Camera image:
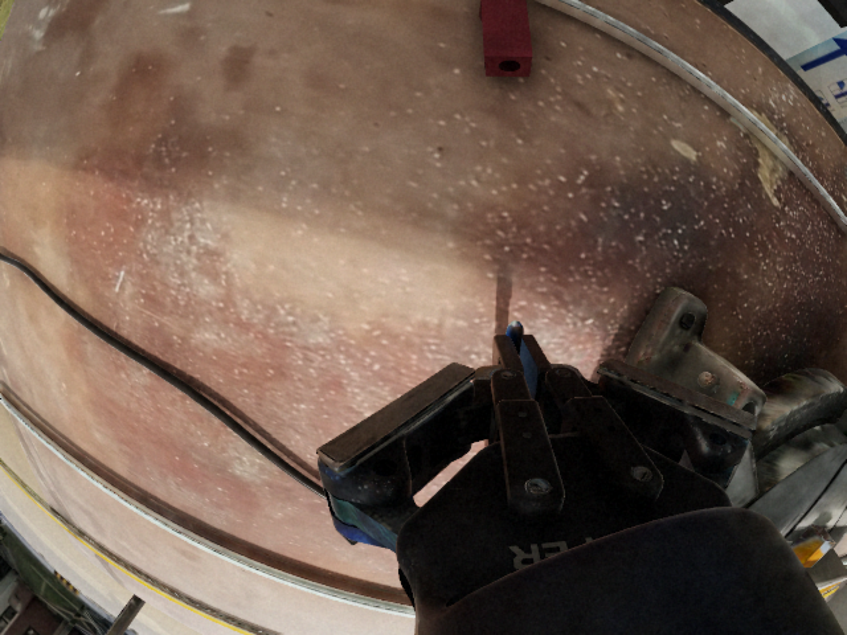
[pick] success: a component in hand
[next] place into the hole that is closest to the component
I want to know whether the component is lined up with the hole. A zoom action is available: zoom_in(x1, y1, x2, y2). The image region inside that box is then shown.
zoom_in(320, 40, 760, 480)
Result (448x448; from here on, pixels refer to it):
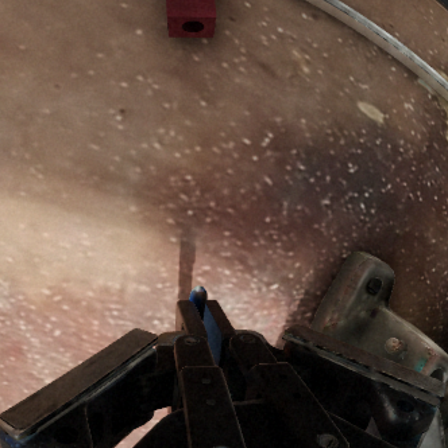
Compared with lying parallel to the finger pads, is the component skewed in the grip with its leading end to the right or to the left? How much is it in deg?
0 degrees
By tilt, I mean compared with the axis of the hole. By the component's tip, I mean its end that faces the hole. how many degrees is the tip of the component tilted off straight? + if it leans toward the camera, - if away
+28°
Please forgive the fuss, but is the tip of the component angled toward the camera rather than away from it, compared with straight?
Yes
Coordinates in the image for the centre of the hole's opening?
(193, 26)
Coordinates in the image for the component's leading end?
(199, 288)
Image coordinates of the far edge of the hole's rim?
(193, 32)
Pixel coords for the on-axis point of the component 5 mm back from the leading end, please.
(198, 298)
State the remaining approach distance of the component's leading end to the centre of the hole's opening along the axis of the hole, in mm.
124.9 mm
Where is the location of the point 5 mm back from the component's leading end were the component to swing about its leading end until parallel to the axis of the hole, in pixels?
(199, 300)
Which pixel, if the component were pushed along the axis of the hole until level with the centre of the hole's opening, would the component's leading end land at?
(197, 26)
